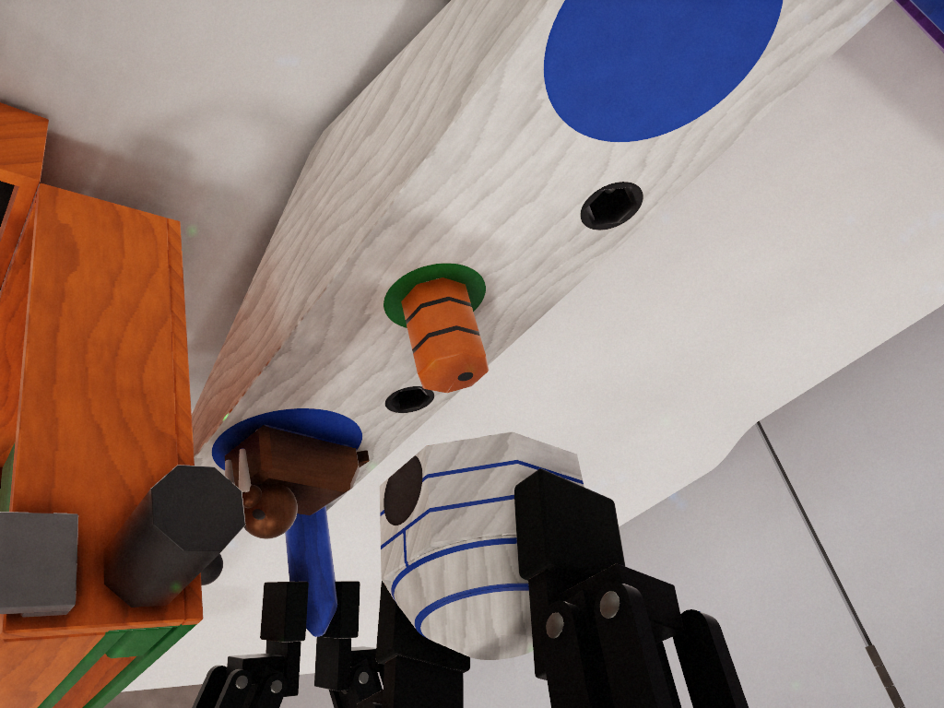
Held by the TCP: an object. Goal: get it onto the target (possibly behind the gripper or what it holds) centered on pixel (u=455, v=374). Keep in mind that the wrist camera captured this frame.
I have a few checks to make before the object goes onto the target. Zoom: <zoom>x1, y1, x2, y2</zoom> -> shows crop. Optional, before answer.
<zoom>300, 280, 710, 690</zoom>
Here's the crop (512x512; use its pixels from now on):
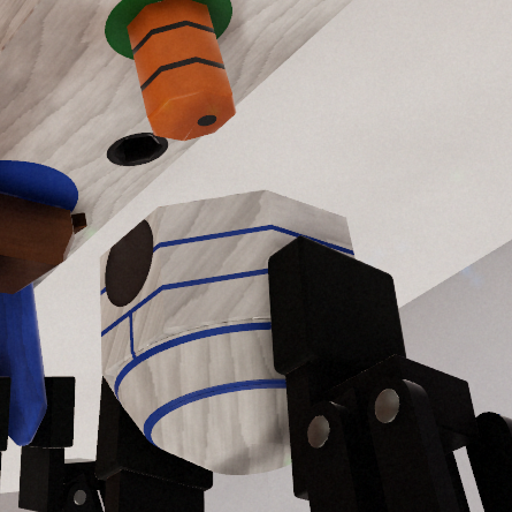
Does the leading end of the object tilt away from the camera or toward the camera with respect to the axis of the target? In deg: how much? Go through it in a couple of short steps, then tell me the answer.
If it were straight, the object would be seen about 68° from end-on
It's seen about 61° from end-on
Its rear end leans 68 - 61 = 7° toward the camera, so its leading end points away from the camera
Final answer: Away, 7 degrees
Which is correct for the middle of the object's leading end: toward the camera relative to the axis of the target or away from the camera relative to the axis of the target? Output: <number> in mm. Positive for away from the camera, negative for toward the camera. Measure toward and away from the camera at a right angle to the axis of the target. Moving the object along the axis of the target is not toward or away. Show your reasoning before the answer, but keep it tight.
Leading end at (228, 260), target at (193, 117)
Gap along the axis ≈ 25.9 mm
Pushed straight on, it lands at (194, 124)
Its miss has a component of 6.7 px away from the camera
Scale that way ≈ 3.01 px/mm
Offset = 6.7 / 3.01 = 2.2 mm
Final answer: 2.2
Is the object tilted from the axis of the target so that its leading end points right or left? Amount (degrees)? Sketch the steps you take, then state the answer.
Leading end at (228, 260)
30 mm back along its center line: (252, 453)
If it were straight, that would be at (278, 455)
The difference has a component of 24.7 px left
At about 7.19 px/mm, that's 24.7 / 7.19 = 3.4 mm
Its rear end leans asin(3.4 / 30) = 7° that way, so its leading end points right
Final answer: Right, 7 degrees
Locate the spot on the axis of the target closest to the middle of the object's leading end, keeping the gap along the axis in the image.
(228, 254)
